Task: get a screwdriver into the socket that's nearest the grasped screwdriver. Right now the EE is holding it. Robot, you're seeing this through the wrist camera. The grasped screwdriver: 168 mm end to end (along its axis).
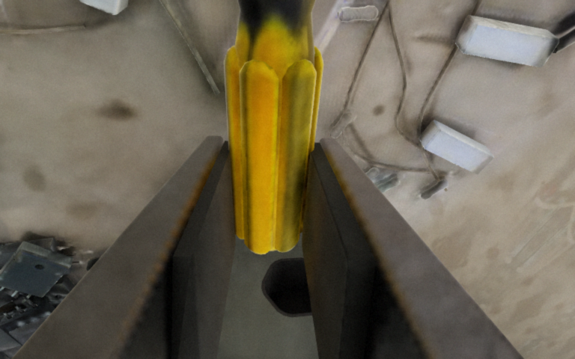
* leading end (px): [269, 233]
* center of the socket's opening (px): [296, 285]
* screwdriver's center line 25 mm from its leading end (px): [271, 156]
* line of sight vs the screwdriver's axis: 43.2°
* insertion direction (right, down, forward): [-0.11, 0.75, 0.65]
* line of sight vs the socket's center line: 34.4°
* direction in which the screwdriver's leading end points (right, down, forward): [-0.05, 0.78, 0.62]
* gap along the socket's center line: 27.1 mm
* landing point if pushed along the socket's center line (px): [262, 291]
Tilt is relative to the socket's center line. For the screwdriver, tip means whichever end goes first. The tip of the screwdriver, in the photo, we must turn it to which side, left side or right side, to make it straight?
left
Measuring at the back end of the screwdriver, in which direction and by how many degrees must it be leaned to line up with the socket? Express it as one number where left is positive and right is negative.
-3.6°
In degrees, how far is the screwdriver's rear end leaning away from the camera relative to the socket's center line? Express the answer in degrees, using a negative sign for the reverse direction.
1.7
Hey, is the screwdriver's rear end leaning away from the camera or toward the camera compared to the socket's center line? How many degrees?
1.7° away
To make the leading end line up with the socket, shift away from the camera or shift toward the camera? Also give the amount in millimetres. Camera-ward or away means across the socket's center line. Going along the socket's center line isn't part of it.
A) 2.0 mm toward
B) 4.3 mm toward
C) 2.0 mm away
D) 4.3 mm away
D
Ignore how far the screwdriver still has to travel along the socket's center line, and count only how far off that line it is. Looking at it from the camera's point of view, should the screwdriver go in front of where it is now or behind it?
behind
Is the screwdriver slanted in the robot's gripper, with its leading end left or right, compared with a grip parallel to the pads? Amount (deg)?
0.6° left
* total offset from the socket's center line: 11.2 mm
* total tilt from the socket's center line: 3.9°
